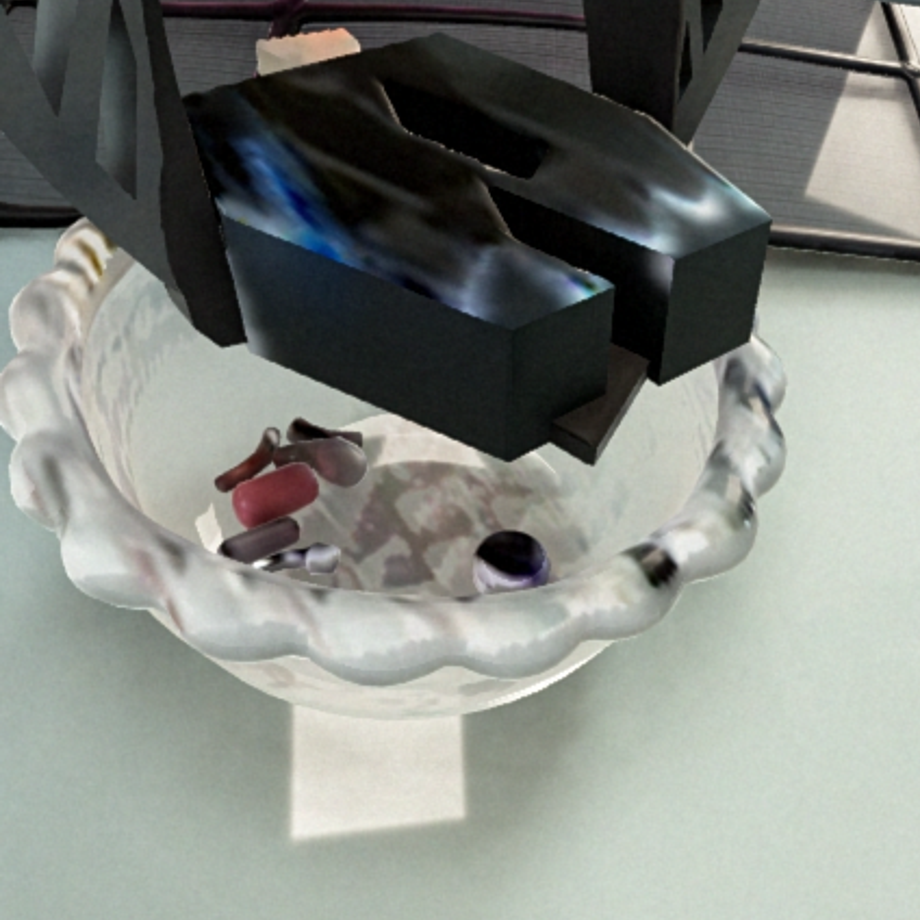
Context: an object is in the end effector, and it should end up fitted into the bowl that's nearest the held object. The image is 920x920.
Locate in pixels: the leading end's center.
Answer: (465, 291)
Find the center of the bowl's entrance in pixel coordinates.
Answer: (420, 329)
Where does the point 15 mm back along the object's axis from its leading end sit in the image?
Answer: (471, 175)
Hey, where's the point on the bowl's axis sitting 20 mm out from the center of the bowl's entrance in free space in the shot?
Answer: (425, 190)
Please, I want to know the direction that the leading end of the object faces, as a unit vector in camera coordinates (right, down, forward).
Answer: [-0.16, 0.76, 0.63]
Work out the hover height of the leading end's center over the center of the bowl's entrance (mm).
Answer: 12 mm
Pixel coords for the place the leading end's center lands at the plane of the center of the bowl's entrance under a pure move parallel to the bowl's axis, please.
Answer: (460, 368)
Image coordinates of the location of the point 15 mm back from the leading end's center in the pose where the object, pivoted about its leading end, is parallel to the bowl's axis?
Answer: (473, 177)
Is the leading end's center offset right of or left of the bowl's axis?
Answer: Right
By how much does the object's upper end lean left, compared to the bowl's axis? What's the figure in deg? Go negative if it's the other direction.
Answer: 0.5
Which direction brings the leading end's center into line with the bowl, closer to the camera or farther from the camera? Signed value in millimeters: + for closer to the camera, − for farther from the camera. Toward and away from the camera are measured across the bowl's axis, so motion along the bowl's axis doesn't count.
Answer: -6
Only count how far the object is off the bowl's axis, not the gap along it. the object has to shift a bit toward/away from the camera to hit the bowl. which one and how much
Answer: away, 6 mm
